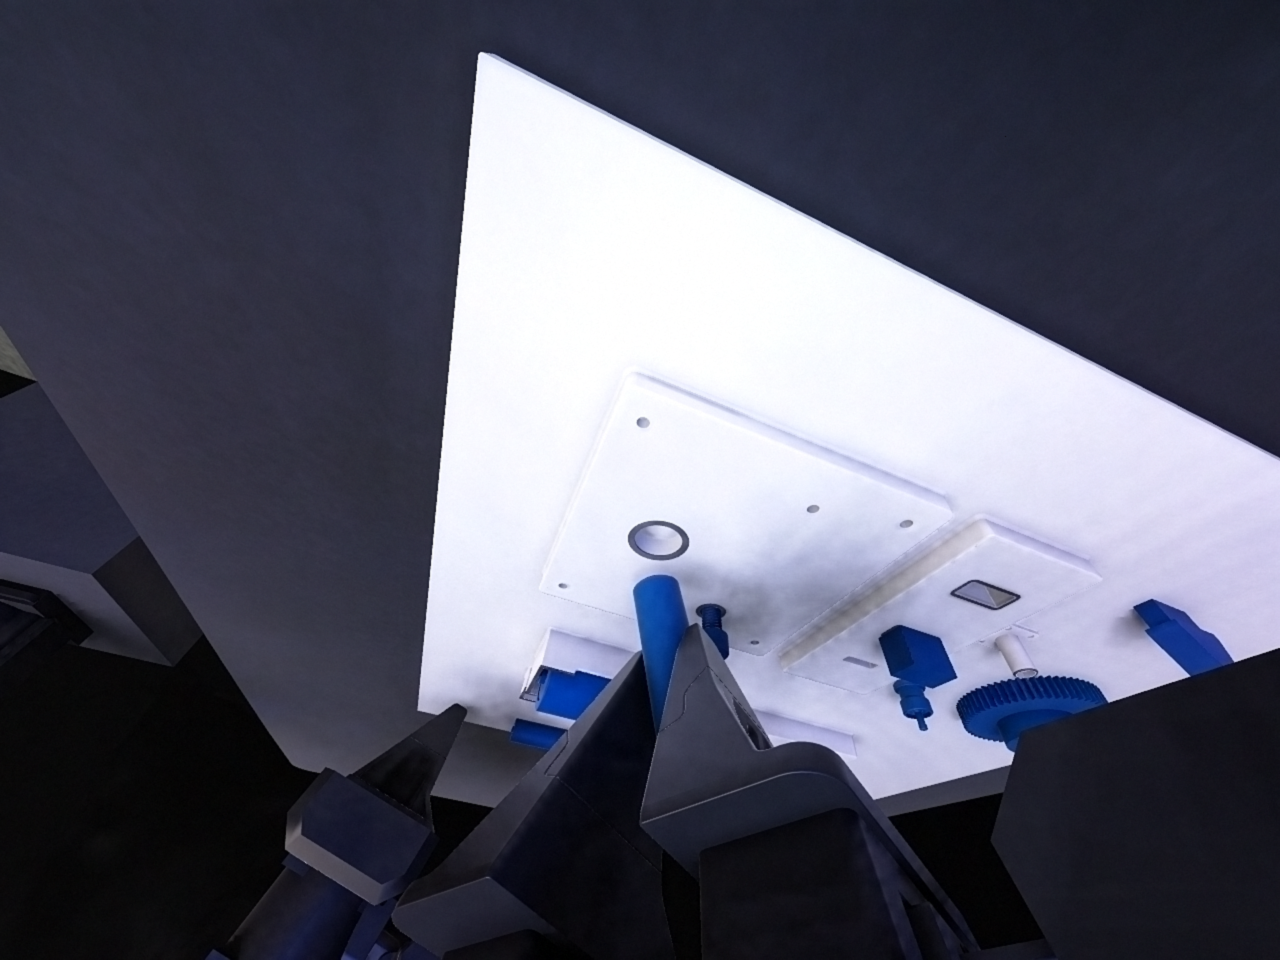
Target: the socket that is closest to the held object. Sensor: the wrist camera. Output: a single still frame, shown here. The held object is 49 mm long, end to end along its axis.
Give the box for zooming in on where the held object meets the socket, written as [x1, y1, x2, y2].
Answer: [550, 480, 780, 710]
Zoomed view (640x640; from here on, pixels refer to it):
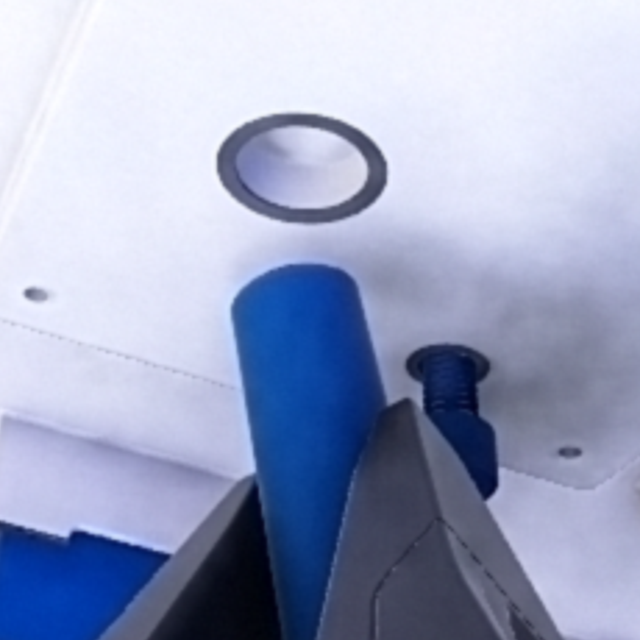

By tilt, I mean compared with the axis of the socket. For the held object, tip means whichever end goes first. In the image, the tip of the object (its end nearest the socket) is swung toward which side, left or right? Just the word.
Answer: left

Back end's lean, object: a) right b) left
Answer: a

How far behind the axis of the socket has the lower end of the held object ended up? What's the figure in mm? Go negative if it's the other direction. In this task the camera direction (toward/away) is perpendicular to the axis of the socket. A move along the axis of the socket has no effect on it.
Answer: 7.2

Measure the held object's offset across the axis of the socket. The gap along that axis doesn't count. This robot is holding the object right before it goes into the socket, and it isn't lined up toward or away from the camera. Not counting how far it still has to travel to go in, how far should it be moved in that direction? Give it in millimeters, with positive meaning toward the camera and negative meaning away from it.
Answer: +7.2 mm

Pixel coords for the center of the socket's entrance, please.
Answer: (301,171)

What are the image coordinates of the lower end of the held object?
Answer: (294,300)

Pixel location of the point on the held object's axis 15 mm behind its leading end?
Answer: (317,410)

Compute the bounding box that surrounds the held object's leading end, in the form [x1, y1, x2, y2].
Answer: [230, 260, 358, 337]

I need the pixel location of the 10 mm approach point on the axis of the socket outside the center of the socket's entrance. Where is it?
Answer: (296,234)

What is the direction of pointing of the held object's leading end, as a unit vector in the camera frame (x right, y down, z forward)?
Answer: [-0.15, -0.66, 0.74]

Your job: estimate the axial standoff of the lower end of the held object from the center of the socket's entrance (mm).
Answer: 14.6 mm

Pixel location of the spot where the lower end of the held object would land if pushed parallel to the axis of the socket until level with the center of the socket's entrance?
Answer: (302,206)

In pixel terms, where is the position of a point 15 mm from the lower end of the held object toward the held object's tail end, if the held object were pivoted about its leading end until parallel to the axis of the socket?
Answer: (285,411)
